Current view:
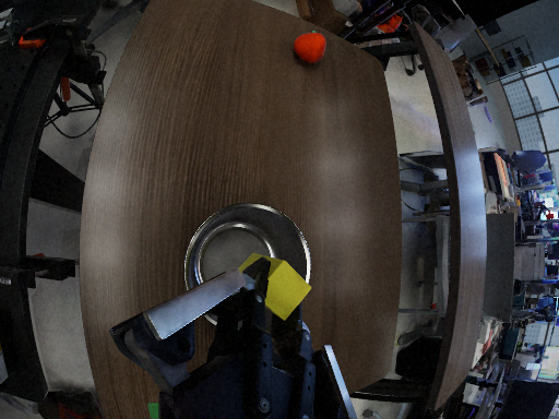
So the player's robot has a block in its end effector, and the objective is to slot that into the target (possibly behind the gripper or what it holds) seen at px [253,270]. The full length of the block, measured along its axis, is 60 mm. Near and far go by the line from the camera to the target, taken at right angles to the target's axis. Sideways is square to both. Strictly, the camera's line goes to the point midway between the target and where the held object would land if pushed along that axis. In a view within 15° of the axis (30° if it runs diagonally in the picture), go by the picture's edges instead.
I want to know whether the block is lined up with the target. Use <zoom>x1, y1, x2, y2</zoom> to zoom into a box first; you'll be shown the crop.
<zoom>140, 149, 410, 419</zoom>
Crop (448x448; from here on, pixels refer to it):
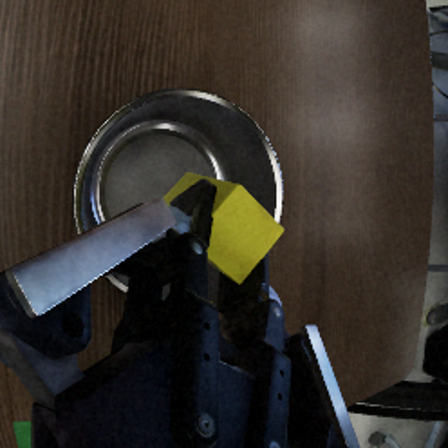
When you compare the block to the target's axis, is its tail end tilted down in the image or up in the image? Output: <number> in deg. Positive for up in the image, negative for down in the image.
-1
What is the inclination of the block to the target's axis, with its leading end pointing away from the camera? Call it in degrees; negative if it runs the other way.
0
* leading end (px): (188, 210)
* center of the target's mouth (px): (188, 201)
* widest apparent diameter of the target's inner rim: 211 px
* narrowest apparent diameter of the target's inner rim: 199 px
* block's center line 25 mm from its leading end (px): (206, 219)
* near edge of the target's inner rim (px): (87, 157)
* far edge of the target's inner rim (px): (273, 233)
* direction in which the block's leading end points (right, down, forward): [-0.44, 0.09, 0.89]
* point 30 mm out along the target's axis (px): (212, 210)
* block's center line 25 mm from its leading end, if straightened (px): (207, 218)
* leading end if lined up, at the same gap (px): (189, 202)
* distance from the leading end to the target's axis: 0.0045 m
